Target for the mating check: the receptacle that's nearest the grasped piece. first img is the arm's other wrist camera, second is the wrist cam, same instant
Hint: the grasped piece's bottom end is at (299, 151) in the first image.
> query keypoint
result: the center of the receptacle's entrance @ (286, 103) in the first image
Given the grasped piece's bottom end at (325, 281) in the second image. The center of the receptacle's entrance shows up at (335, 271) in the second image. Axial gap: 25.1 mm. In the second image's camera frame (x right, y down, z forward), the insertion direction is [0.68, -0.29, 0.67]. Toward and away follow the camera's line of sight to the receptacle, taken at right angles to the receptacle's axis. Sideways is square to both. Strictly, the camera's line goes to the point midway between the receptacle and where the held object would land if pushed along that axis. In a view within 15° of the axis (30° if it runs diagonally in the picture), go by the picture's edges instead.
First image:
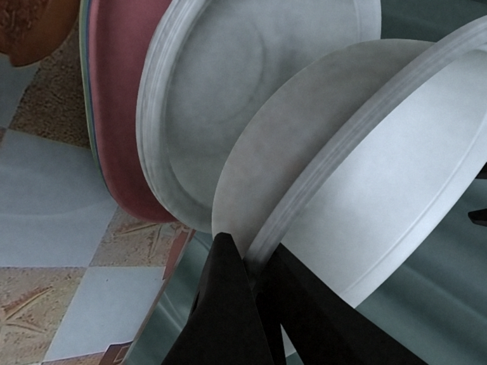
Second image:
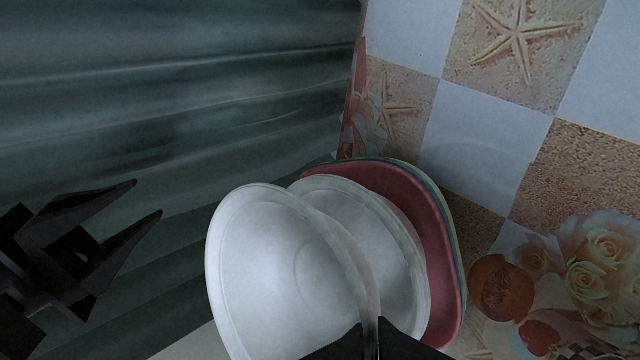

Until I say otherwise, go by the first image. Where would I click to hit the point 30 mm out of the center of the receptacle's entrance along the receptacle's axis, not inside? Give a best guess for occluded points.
(341, 130)

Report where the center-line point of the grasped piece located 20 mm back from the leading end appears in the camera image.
(337, 182)

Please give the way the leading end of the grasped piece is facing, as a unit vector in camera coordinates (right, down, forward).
[-0.61, -0.59, 0.52]

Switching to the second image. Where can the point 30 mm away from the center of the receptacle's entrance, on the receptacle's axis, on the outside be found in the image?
(305, 292)

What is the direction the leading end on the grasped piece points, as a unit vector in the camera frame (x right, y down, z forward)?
[0.69, -0.15, 0.71]

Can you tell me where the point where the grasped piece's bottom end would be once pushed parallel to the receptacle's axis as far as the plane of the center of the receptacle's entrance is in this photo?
(351, 264)

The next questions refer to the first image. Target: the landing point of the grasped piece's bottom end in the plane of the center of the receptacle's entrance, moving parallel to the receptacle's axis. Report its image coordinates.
(255, 126)

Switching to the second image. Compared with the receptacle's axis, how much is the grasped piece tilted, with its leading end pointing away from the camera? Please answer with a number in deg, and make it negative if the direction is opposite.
5

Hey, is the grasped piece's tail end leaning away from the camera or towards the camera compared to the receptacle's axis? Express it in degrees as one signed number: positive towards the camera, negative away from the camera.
5

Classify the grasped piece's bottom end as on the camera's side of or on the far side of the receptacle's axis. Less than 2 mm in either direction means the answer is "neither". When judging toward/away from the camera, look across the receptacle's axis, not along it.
Camera's side

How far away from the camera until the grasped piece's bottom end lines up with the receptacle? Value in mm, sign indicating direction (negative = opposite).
18.5
